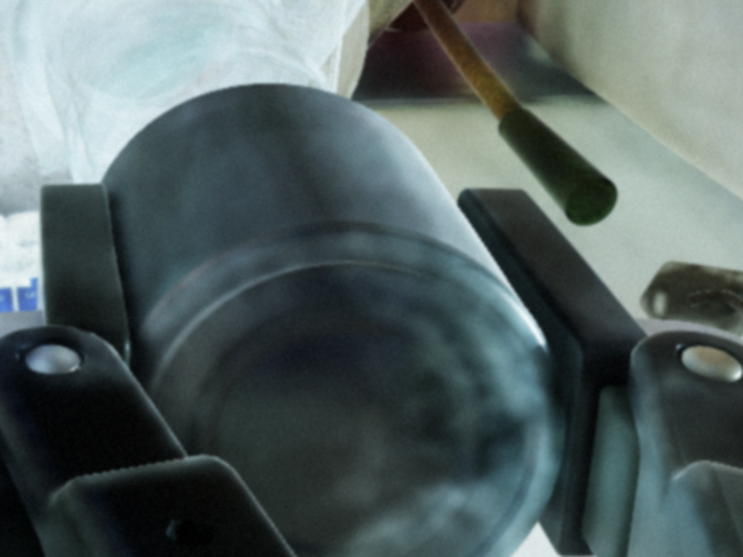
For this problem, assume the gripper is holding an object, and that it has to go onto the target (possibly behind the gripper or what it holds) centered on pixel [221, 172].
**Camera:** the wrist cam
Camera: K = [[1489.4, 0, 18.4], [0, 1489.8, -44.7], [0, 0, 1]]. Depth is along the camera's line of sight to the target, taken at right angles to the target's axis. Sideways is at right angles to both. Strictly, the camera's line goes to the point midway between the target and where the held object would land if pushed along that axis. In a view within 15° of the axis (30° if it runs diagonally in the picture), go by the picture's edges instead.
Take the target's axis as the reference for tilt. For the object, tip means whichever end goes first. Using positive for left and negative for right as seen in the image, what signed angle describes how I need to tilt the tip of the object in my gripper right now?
3°

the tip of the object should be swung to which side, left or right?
left

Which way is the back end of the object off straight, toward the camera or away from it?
Toward the camera, by 11°.

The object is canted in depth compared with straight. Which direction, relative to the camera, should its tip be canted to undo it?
Toward the camera

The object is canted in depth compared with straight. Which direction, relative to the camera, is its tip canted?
Away from the camera
